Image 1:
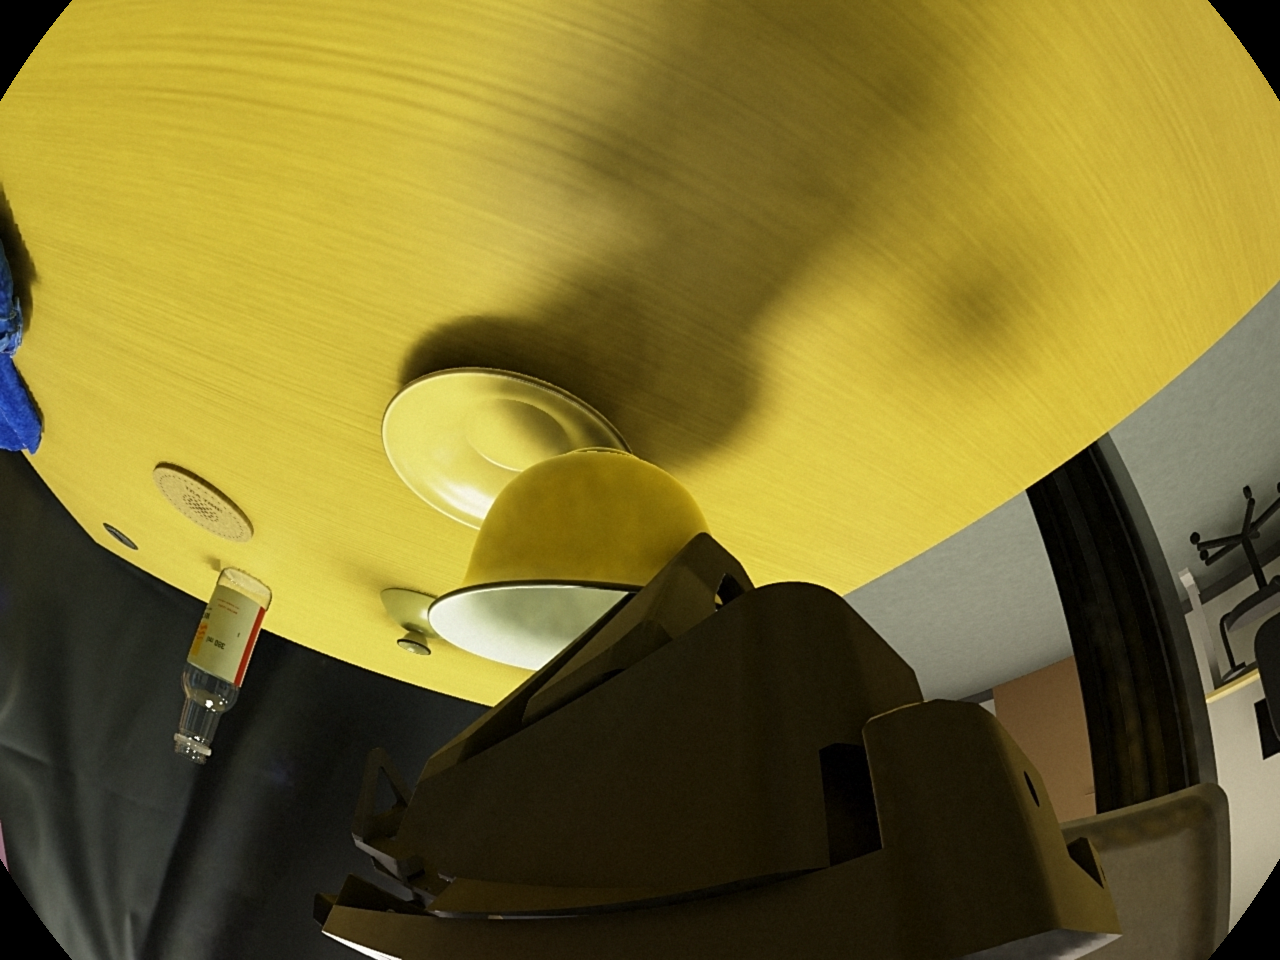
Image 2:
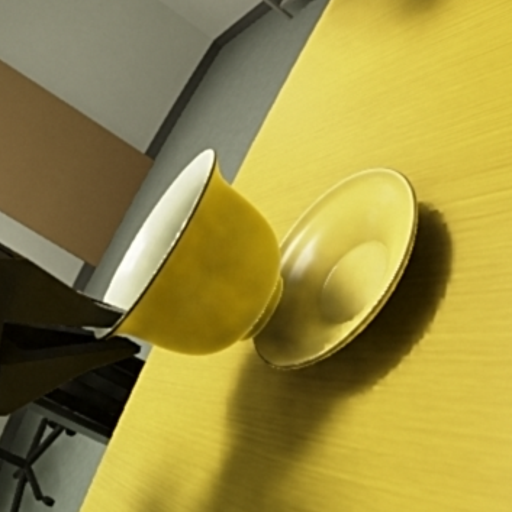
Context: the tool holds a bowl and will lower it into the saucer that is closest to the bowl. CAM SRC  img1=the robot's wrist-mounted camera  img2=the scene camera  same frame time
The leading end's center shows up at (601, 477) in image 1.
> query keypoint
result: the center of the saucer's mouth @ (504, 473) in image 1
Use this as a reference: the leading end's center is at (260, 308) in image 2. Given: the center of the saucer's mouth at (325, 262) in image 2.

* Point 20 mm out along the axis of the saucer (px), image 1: (490, 520)
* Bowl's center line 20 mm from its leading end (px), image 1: (598, 531)
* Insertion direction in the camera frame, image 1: [0.09, -0.79, 0.60]
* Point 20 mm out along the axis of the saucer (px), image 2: (289, 236)
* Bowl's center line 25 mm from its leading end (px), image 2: (212, 279)
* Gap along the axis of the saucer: 4.1 mm
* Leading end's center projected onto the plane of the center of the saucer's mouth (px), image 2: (267, 312)
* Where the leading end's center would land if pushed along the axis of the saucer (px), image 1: (602, 467)
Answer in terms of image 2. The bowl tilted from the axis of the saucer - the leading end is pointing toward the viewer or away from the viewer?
Toward
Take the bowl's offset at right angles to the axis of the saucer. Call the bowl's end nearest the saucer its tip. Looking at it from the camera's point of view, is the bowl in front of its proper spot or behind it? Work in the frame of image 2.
behind
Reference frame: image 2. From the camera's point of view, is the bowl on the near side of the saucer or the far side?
The far side.
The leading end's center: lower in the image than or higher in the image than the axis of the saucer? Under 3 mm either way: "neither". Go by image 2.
Lower
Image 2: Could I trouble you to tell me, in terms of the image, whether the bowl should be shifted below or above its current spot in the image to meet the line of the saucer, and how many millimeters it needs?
Above, 31.6 mm
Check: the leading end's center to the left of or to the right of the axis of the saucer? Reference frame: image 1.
Right
